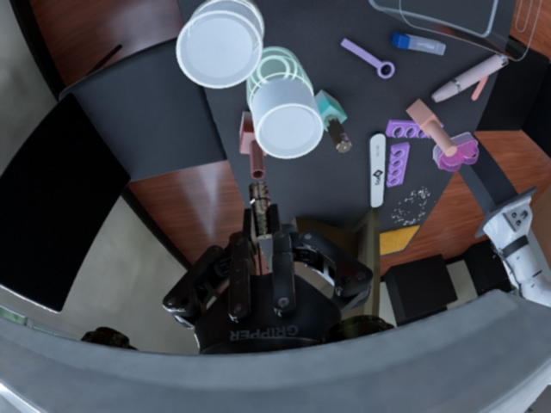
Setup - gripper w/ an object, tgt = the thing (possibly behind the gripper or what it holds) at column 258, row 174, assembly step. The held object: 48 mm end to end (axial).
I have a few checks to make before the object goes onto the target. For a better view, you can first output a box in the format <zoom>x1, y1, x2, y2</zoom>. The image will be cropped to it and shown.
<zoom>210, 170, 310, 270</zoom>
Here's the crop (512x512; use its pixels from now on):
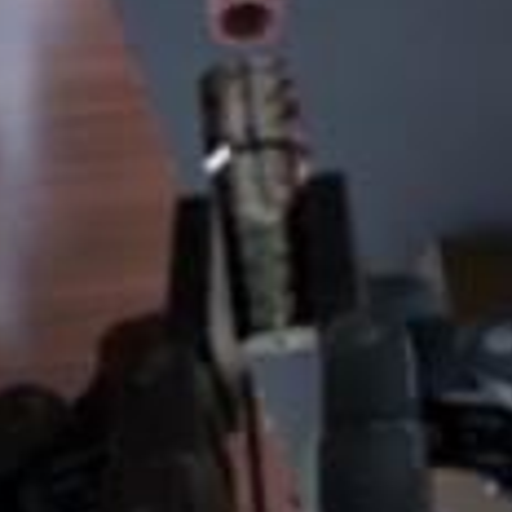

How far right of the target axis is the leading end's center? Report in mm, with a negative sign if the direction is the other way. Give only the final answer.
-0.9

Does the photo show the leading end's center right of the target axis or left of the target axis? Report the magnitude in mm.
Left, 0.9 mm

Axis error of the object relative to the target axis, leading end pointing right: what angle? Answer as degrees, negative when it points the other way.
-3

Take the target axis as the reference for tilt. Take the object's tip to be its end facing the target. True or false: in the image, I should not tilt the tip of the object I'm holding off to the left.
True

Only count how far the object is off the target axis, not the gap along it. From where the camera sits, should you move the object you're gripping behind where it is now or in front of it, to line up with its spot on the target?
In front

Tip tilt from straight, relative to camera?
16° toward the camera.
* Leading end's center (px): [245, 77]
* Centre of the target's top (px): [246, 21]
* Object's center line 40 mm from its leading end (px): [277, 295]
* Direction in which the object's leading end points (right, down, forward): [-0.16, -0.92, 0.36]
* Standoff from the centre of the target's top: 9.9 mm
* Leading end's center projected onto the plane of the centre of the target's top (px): [242, 37]
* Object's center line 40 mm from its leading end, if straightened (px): [261, 268]
